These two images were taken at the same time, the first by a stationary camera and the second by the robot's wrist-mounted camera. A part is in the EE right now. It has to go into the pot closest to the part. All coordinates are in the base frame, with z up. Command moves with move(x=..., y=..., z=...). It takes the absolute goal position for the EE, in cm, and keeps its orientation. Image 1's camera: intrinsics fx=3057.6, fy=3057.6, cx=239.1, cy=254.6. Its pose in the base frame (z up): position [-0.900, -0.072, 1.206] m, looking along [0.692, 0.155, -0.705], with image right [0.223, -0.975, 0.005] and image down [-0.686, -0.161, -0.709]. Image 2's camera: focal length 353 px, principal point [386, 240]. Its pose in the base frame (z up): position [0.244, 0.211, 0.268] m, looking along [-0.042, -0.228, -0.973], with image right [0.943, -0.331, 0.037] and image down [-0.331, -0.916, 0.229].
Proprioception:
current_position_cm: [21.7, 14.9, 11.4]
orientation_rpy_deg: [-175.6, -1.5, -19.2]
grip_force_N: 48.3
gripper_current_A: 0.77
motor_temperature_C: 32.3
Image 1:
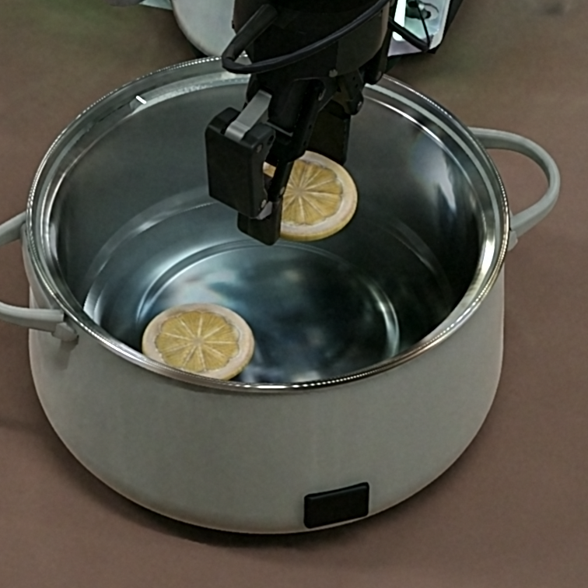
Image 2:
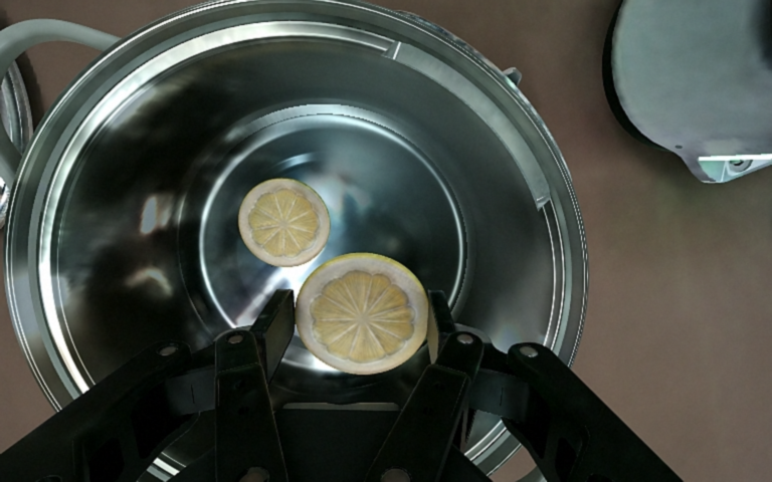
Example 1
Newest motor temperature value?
32.3 C

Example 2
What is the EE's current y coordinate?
14.9 cm
